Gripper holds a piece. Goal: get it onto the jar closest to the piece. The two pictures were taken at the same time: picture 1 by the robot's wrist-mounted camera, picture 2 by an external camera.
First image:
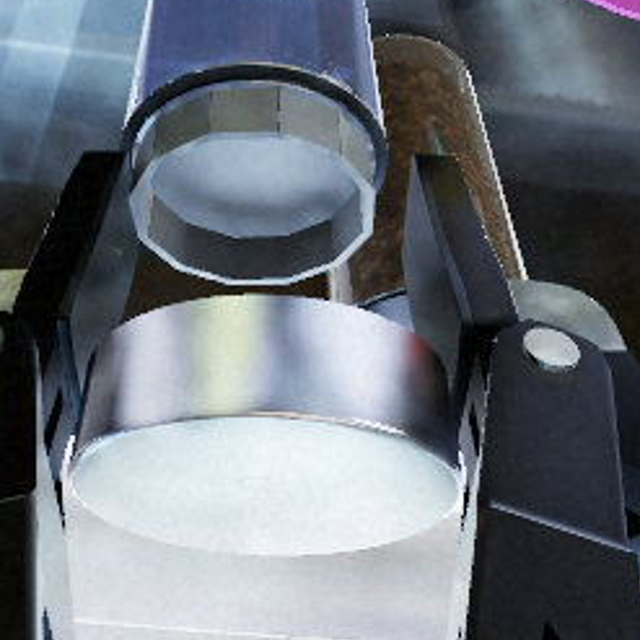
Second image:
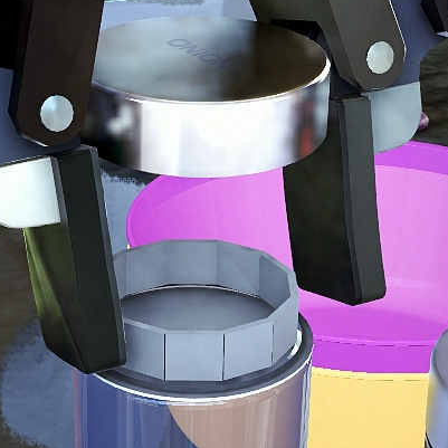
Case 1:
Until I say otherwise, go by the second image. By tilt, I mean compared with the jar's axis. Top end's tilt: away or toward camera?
toward
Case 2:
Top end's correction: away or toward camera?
away
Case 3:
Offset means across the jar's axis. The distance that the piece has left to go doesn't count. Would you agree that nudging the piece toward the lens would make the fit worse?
No
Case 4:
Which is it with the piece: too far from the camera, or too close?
Too far from the camera, 4 mm.
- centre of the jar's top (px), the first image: [252, 216]
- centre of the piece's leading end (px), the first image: [265, 388]
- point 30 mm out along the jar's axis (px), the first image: [247, 410]
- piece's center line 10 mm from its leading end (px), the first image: [264, 474]
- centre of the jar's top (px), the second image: [193, 283]
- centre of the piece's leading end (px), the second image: [199, 125]
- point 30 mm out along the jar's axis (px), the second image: [195, 124]
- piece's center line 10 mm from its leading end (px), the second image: [200, 69]
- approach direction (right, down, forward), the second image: [-0.01, 0.91, 0.41]
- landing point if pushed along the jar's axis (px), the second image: [197, 274]
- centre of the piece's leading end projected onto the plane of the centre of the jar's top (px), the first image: [266, 204]
